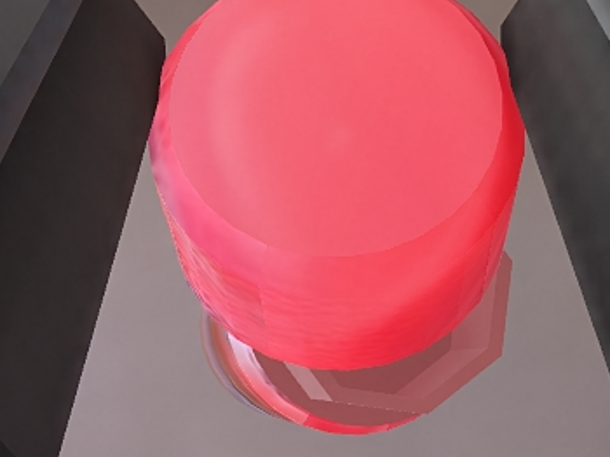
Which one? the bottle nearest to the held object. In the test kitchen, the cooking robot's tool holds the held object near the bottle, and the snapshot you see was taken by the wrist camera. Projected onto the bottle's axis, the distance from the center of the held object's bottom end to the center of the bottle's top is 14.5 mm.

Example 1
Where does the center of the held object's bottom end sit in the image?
[338, 211]
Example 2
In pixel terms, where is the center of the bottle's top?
[395, 291]
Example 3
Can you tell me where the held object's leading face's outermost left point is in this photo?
[171, 219]
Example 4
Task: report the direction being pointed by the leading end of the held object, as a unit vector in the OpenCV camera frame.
[0.04, 0.45, 0.89]
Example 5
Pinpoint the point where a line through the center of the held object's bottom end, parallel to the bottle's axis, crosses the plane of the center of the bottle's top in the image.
[317, 227]
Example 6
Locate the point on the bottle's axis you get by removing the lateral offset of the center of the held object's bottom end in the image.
[424, 282]
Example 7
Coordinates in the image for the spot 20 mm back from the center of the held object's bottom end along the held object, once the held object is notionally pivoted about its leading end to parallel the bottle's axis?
[376, 181]
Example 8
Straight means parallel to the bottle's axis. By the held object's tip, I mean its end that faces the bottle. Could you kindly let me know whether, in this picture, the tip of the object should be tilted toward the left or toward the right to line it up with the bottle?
The tip should be tilted toward the left.
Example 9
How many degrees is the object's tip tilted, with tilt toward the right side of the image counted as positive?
8°
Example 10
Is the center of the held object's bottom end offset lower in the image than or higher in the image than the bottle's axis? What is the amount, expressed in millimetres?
Higher, 6.1 mm
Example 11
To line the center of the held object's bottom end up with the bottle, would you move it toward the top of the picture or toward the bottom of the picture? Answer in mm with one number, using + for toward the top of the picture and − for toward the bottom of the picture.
-6.1
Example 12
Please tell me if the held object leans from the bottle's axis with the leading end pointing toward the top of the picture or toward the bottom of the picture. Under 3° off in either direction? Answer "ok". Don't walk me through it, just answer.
Down
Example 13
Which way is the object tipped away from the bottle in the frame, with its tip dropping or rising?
dropping
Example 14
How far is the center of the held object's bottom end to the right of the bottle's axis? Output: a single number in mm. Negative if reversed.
-7.4
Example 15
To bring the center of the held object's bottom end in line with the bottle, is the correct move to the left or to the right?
Right
